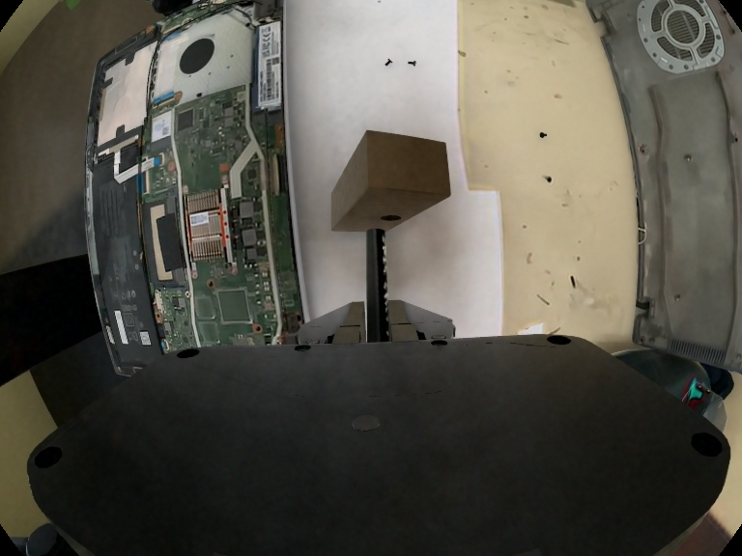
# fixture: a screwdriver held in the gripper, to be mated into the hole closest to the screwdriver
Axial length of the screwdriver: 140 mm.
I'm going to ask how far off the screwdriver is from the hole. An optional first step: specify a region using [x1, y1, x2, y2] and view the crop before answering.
[300, 190, 420, 310]
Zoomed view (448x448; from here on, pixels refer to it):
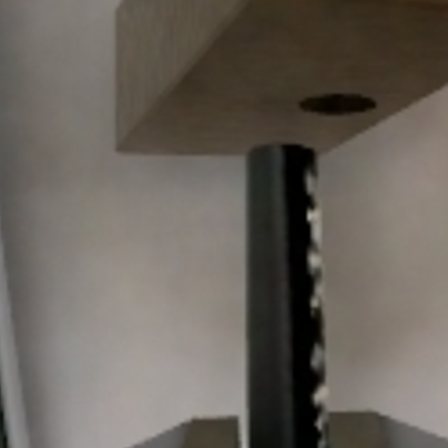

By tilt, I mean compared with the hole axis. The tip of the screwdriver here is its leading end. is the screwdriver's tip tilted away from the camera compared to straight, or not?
yes

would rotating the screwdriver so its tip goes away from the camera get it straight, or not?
no
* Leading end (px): (281, 154)
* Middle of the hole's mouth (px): (338, 104)
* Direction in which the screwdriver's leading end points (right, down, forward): [-0.03, -0.99, 0.13]
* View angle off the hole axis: 77°
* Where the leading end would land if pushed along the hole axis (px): (280, 108)
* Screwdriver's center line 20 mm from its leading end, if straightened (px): (285, 309)
